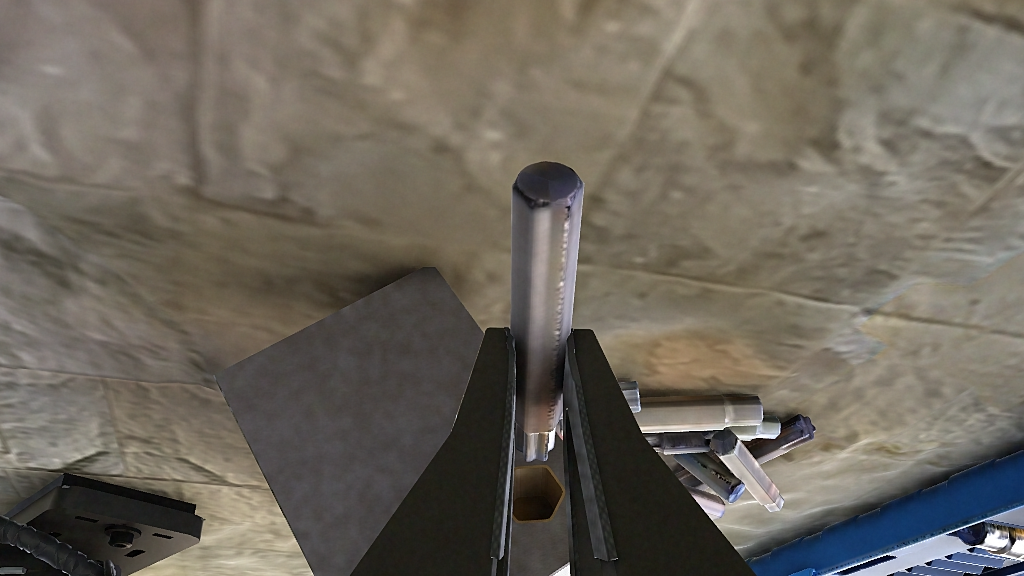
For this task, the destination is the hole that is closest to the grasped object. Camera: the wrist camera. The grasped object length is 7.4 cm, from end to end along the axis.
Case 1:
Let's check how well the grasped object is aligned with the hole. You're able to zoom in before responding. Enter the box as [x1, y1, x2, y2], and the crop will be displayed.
[400, 296, 680, 576]
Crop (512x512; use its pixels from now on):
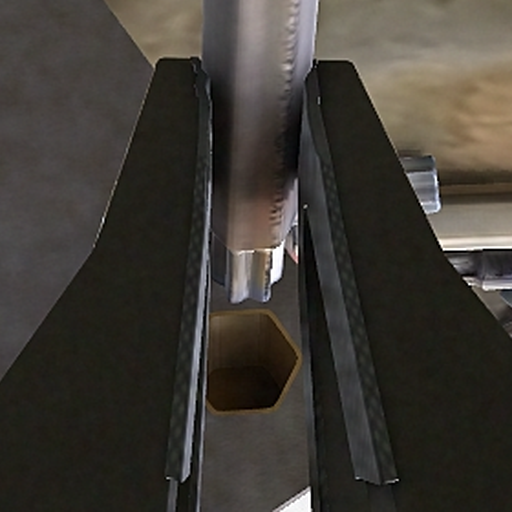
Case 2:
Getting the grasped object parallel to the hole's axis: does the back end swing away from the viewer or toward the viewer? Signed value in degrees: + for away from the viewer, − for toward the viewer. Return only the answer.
-9
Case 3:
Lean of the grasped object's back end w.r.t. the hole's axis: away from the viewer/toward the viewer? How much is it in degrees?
9° away
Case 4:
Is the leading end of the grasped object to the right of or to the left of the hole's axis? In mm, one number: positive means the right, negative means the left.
0
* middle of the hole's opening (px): (241, 361)
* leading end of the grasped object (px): (246, 278)
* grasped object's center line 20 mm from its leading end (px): (251, 178)
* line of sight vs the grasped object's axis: 32°
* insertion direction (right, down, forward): [0.01, 0.56, 0.83]
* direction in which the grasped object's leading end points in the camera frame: [-0.01, 0.68, 0.73]
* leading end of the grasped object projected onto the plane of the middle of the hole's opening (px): (243, 362)
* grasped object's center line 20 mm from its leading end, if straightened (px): (249, 203)
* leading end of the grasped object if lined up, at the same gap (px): (244, 277)
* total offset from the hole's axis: 0 mm
